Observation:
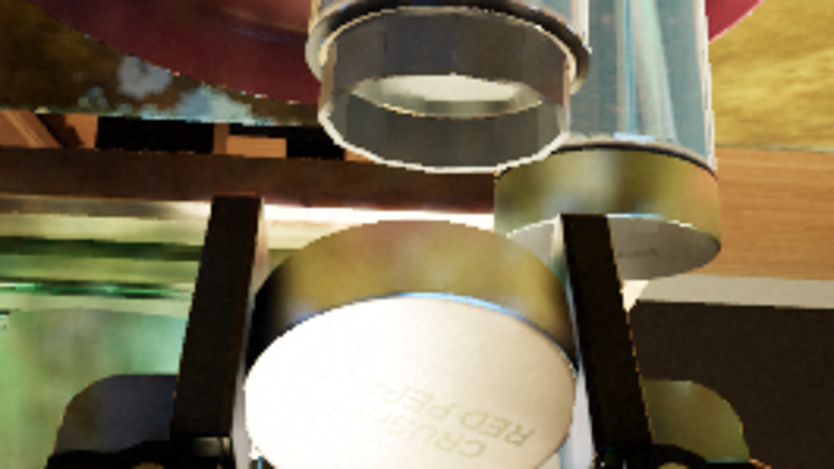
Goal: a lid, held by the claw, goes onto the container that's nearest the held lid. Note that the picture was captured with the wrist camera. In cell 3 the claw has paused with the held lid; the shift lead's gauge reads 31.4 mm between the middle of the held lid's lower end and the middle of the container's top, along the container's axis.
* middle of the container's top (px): (445, 126)
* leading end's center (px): (412, 334)
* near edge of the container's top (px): (450, 69)
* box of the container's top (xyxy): [318, 70, 569, 172]
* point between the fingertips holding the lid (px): (412, 244)
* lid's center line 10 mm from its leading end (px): (412, 395)
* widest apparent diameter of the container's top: 252 px
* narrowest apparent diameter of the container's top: 102 px
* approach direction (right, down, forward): [0.03, -0.91, 0.42]
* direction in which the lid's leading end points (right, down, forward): [-0.06, -0.61, 0.79]
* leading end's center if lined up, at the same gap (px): (434, 337)
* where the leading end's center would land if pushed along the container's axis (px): (424, 121)

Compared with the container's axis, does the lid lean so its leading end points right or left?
left

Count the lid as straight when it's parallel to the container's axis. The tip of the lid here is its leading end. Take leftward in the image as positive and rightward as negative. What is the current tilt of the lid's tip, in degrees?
3°

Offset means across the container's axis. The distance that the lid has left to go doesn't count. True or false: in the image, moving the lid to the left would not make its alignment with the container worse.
False

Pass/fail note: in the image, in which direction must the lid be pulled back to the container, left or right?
Right

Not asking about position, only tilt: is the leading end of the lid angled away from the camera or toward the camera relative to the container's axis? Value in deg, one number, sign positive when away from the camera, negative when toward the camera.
28

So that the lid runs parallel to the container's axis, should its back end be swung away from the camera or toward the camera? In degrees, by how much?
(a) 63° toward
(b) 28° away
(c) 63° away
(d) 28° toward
b

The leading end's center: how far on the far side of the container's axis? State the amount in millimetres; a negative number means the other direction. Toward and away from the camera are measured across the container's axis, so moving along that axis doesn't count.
-1.7

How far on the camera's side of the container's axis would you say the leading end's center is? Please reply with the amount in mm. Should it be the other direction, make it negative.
1.7
